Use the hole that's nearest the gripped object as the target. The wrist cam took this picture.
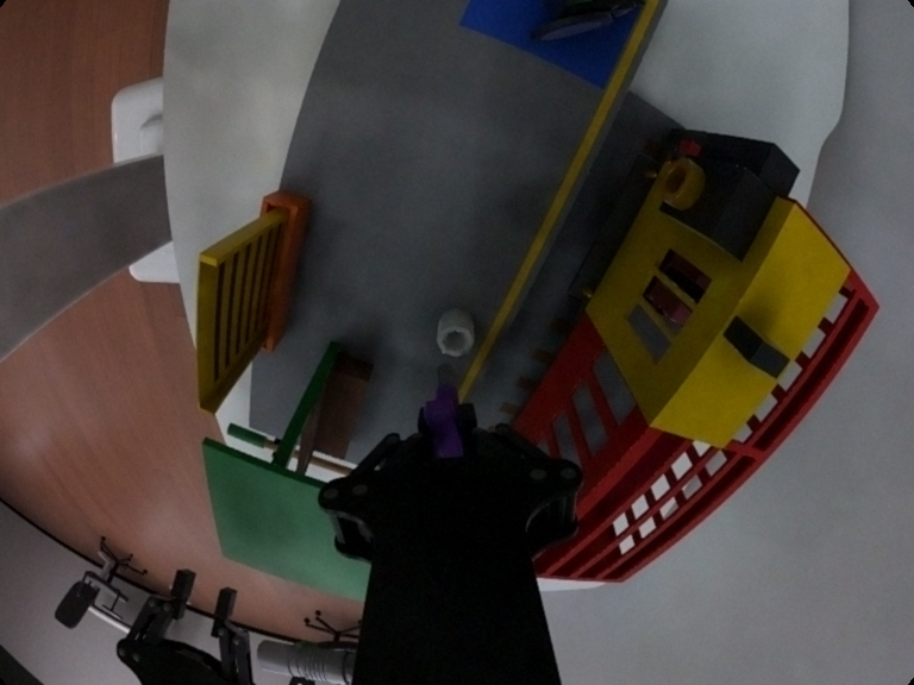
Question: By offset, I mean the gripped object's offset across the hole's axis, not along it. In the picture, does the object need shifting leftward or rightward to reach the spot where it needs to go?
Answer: It needs shifting rightward.
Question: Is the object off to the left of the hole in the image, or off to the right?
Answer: It's off to the left.
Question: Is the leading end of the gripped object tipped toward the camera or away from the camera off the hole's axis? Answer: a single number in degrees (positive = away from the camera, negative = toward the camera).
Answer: 1.2
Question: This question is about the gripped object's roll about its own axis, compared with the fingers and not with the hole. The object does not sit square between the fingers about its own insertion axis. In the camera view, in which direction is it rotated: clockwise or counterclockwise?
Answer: Counterclockwise
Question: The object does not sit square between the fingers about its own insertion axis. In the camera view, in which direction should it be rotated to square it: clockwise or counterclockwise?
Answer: Clockwise
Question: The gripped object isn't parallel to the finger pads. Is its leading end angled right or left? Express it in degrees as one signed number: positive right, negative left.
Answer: 0.3
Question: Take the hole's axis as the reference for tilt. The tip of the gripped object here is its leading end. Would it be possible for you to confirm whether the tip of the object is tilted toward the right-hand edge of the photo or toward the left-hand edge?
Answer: It is tilted toward the left-hand edge.
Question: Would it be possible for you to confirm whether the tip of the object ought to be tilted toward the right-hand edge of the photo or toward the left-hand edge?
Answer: It ought to be tilted toward the right-hand edge.
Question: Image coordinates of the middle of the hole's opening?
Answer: (455, 341)
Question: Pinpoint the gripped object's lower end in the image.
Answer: (445, 367)
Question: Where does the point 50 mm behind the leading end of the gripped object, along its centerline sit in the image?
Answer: (447, 426)
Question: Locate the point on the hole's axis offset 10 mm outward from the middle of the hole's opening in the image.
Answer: (455, 349)
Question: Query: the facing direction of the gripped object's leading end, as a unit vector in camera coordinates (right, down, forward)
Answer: [-0.05, -0.50, 0.86]
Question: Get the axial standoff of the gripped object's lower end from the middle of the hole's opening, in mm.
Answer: 28 mm
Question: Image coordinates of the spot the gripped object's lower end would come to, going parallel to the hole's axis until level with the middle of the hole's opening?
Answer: (447, 342)
